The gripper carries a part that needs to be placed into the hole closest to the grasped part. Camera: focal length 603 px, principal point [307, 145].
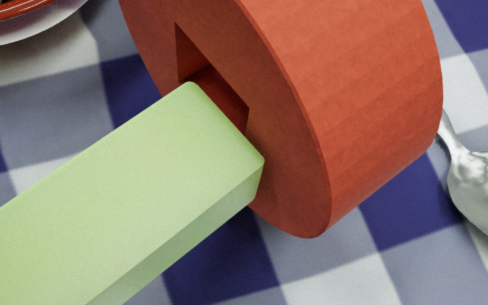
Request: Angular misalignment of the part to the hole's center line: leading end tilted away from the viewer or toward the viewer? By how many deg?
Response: 1 deg toward

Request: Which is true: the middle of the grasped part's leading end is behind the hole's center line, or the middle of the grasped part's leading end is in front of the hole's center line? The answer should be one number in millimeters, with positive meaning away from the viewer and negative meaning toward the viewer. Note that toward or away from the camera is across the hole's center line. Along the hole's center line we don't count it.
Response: 4.7

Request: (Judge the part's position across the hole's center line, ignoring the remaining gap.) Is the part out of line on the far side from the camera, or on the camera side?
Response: On the far side from the camera, 4.7 mm.

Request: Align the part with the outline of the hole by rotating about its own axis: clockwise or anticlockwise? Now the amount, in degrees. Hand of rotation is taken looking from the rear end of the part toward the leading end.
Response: 3 deg anticlockwise

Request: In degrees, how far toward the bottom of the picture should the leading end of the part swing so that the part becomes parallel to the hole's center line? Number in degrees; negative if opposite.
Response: 3
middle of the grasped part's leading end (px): [229, 139]
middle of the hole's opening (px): [210, 93]
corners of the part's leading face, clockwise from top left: [195, 78], [268, 159], [259, 193], [197, 122]
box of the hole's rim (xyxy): [174, 20, 249, 158]
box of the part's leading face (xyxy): [195, 78, 268, 193]
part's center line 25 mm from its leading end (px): [160, 190]
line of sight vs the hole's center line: 72 deg
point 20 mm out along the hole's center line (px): [150, 129]
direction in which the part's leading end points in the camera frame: [0.73, -0.58, 0.36]
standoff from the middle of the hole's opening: 1.1 mm
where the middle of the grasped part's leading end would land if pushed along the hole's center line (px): [232, 137]
